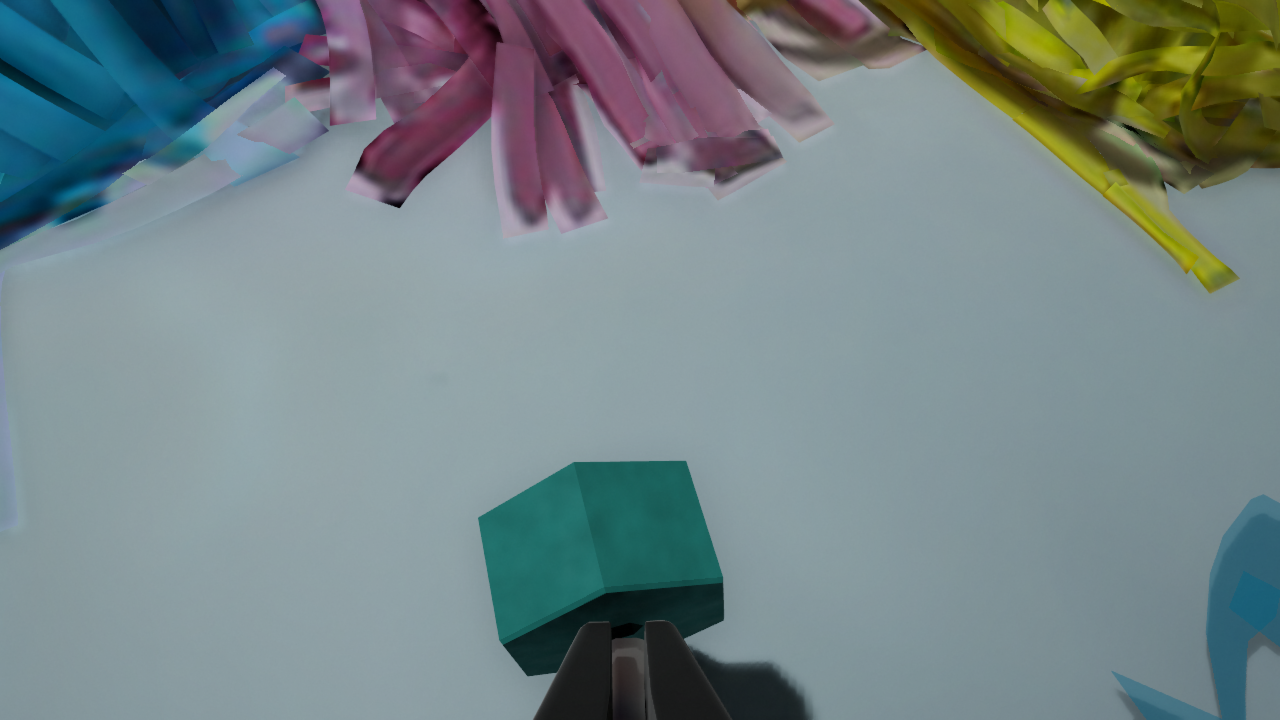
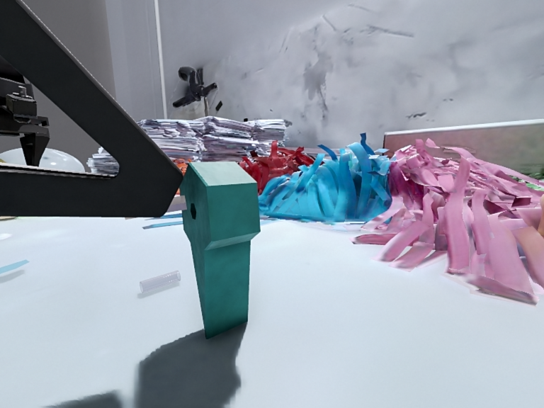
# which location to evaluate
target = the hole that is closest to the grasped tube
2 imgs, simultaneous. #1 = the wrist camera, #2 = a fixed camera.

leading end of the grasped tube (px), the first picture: (628, 641)
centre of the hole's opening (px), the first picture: (620, 631)
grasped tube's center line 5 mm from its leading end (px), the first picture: (628, 685)
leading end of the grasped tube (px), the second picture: (185, 202)
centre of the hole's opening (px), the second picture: (193, 211)
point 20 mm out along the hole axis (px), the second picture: (120, 220)
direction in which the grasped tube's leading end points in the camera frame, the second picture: [0.92, -0.17, 0.36]
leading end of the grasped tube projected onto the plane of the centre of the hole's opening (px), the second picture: (193, 201)
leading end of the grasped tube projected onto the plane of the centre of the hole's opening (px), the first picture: (623, 622)
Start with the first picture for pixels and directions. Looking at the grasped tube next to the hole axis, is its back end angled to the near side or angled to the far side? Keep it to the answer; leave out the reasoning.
far side
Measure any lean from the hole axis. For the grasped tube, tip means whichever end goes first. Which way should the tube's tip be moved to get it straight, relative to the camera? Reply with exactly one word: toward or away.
away
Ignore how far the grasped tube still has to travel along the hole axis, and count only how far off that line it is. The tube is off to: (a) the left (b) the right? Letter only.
b
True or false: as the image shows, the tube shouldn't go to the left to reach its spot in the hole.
False
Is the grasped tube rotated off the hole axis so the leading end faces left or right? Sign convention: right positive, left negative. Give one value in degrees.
14
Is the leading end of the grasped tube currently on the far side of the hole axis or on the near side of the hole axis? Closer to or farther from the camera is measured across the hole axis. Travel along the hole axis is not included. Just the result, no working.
near side
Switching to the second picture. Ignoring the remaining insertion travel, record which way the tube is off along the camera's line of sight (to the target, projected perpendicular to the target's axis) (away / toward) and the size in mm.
Toward, 1.0 mm
